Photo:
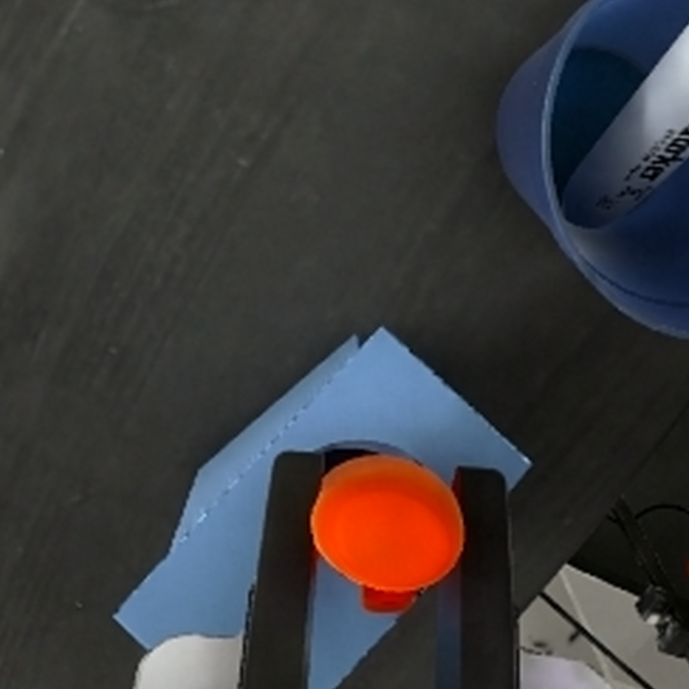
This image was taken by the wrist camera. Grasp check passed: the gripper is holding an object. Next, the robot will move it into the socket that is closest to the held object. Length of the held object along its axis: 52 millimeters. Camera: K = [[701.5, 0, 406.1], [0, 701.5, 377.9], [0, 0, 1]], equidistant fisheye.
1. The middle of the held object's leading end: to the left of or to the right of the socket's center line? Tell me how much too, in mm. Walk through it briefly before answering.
Leading end at [377, 505], socket at [359, 501]
Gap along the axis ≈ 1.3 mm
Pushed straight in, it lands at [376, 505]
Its miss has a component of 17.7 px right
Scale that way ≈ 5.47 px/mm
Offset = 17.7 / 5.47 = 3.2 mm
Final answer: right, 3.2 mm
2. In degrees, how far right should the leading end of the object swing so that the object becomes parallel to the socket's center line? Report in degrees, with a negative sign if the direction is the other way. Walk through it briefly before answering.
Leading end at [377, 505]
50 mm back along its center line: [393, 543]
If it were straight, that would be at [431, 516]
The difference has a component of 37.3 px left
At about 8.99 px/mm, that's 37.3 / 8.99 = 4.1 mm
Its back end leans asin(4.1 / 50) = 5° that way, so its leading end points right
Final answer: -5
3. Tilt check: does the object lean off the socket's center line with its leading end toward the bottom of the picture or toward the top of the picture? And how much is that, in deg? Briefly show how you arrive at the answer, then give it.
Leading end at [377, 505]
50 mm back along its center line: [393, 543]
If it were straight, that would be at [431, 516]
The difference has a component of 27.2 px toward the bottom of the picture
At about 9.03 px/mm, that's 27.2 / 9.03 = 3.0 mm
Its back end leans asin(3.0 / 50) = 3° that way, so its leading end points toward the top of the picture
Final answer: up, 3°
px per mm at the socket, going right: 5.5
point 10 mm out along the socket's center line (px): [364, 502]
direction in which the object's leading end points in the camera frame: [-0.08, 0.10, 0.99]
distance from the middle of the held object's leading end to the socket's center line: 3.3 mm
